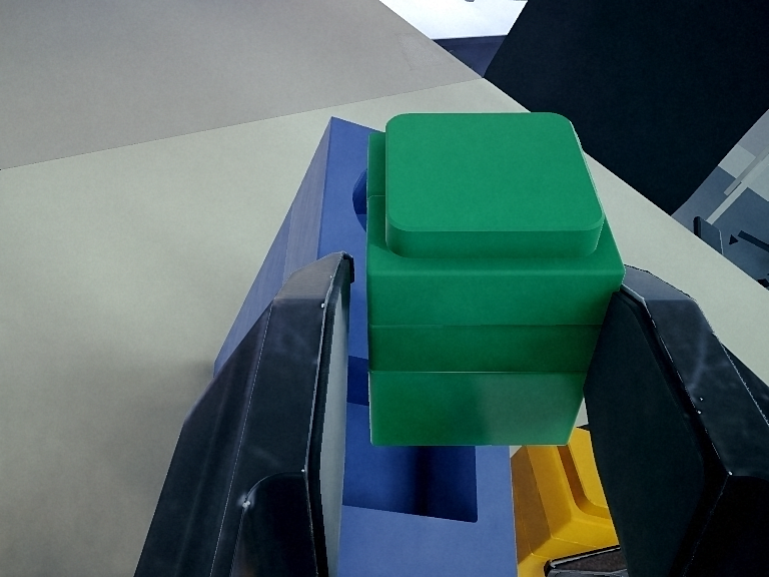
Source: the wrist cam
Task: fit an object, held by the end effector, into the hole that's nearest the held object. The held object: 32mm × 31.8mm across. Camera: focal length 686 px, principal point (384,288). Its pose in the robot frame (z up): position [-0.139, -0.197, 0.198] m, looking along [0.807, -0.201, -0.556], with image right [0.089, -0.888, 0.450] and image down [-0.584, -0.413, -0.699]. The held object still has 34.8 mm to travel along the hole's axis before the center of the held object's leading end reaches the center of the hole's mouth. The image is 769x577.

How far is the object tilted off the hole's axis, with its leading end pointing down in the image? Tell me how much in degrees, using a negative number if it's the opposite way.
14
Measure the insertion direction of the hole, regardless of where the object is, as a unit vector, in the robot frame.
[0.33, -0.03, -0.94]
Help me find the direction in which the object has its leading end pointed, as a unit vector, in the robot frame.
[0.16, -0.44, -0.88]
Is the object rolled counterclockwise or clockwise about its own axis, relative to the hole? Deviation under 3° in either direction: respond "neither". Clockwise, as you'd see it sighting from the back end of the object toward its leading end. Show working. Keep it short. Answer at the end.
Across its leading end, its midline runs from (372,368) to (552,368)
Matched to the hole, that would run from (371,369) to (551,367)
So it's rolled about 1° clockwise
=> neither
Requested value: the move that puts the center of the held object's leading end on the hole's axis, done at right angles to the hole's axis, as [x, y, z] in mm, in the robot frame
[0.3, -4.5, 0.3]
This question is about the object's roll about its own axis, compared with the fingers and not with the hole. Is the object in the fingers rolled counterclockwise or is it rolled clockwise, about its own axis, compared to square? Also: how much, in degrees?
counterclockwise, 1°
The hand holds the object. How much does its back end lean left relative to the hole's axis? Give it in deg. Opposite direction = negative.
21
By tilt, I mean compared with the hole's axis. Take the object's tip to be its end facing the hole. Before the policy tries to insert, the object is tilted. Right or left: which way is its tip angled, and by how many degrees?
Right, 21 degrees
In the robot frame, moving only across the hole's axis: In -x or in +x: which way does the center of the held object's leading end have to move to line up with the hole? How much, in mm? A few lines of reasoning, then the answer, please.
Move right ≈ 4.5 mm, along [0.23, -0.97, 0.11]
Move down in the image ≈ 0.7 mm, along [-0.92, -0.25, -0.31]
x: 4.5 × 0.23 + 0.7 × -0.92 = 0.4 mm
=> +x, 0.4 mm
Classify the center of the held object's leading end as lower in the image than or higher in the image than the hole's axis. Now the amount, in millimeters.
higher, 0.7 mm
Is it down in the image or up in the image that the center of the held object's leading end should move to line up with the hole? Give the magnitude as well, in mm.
down, 0.7 mm
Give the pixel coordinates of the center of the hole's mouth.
(407,436)
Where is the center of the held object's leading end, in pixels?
(462,368)
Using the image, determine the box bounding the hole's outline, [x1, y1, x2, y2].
[329, 353, 478, 523]
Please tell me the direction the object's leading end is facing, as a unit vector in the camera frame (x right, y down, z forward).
[0.00, 0.71, 0.71]
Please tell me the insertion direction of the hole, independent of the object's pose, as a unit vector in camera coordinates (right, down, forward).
[-0.37, 0.48, 0.80]
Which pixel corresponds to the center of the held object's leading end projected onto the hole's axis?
(484,375)
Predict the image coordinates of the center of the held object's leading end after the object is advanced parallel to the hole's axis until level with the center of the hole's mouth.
(388,430)
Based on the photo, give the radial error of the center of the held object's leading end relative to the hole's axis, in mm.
4.5 mm
